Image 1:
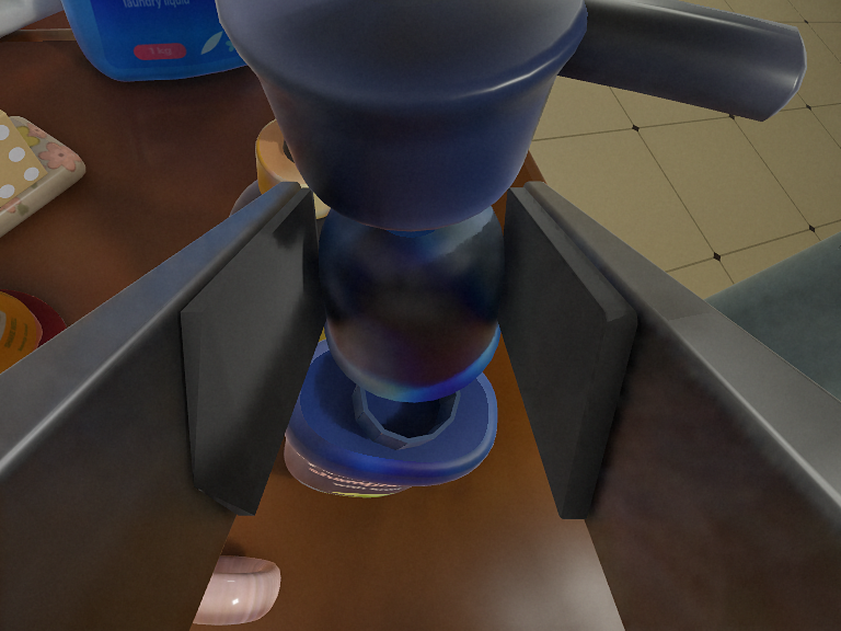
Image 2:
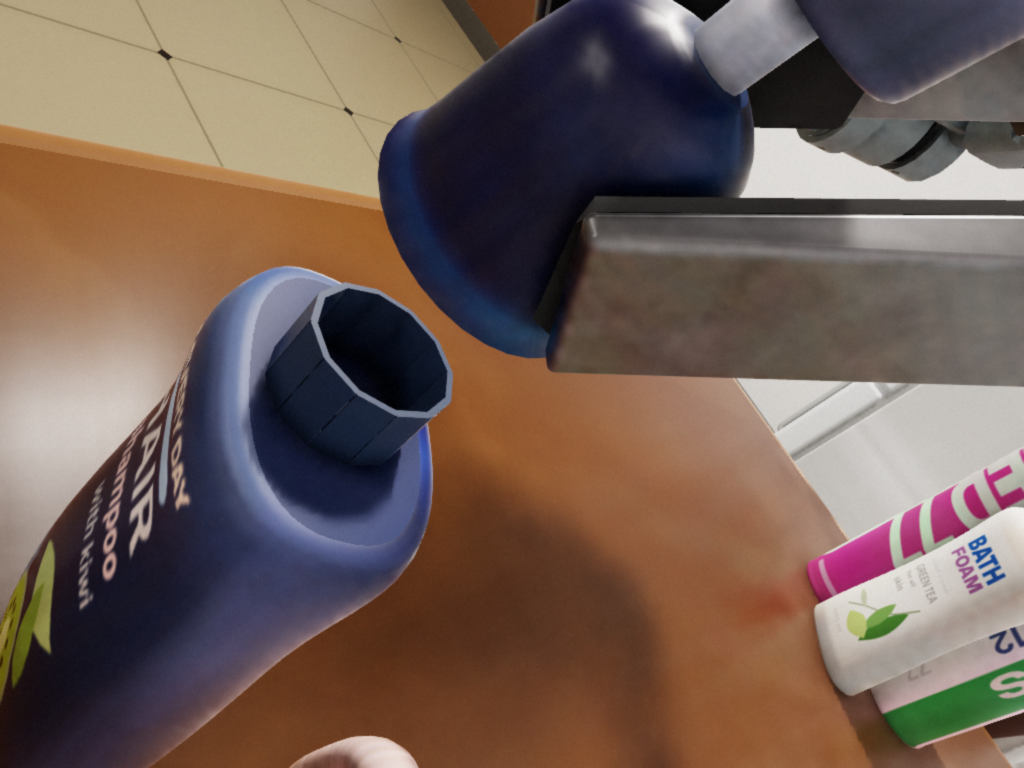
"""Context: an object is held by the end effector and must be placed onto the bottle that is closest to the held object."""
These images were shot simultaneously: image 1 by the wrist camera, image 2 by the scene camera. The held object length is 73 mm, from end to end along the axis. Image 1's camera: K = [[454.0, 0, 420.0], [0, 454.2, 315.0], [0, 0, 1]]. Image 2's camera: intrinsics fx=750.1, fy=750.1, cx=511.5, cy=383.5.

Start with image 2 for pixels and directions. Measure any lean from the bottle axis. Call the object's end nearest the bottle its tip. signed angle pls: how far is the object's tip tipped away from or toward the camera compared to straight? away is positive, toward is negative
+13°

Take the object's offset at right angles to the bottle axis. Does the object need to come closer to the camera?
No.

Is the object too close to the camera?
Yes.

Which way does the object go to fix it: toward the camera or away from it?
Away from the camera, 12.3 mm.

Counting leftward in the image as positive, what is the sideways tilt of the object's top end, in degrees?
-8°

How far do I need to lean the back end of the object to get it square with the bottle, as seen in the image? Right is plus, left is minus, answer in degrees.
-8°

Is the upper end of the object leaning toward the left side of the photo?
No
